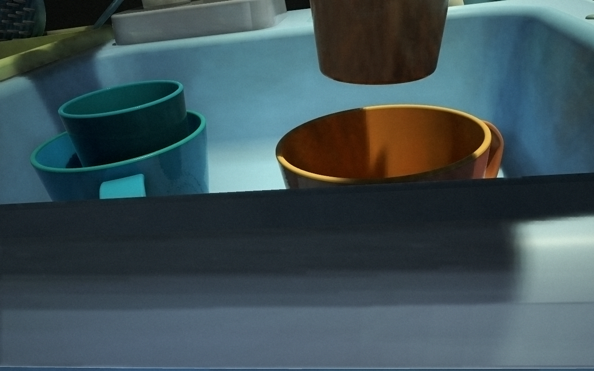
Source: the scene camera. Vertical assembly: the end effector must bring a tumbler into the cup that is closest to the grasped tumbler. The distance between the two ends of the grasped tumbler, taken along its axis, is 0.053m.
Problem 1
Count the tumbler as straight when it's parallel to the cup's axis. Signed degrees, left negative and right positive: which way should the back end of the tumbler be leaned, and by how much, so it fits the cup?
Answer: -5°
